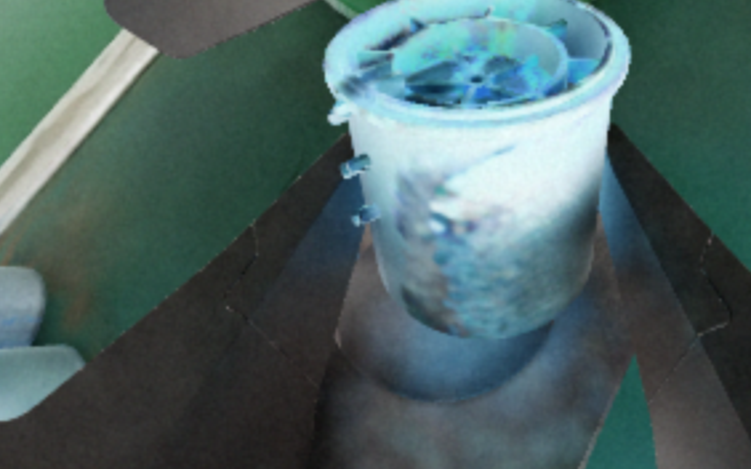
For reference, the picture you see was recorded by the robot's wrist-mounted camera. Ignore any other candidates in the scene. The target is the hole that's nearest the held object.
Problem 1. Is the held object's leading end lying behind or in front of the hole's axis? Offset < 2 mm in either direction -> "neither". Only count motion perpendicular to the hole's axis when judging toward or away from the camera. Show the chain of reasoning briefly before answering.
Leading end at [483, 239], hole at [442, 269]
Gap along the axis ≈ 5.4 mm
Pushed straight in, it lands at [483, 250]
Its miss has a component of 16.9 px away from the viewer
Scale that way ≈ 3.86 px/mm
Offset = 16.9 / 3.86 = 4.4 mm
=> Behind

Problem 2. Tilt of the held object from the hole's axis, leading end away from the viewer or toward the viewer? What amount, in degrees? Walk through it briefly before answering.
If it were straight, the held object would be seen about 30° from end-on
It's seen about 41° from end-on
Its rear end leans 41 - 30 = 11° away from the viewer, so its leading end points toward the viewer
=> 11° toward
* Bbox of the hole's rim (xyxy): [324, 174, 559, 402]
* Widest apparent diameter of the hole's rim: 238 px
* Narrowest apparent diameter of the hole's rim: 225 px
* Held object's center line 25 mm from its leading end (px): [480, 158]
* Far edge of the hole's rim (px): [442, 174]
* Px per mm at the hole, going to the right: 4.2
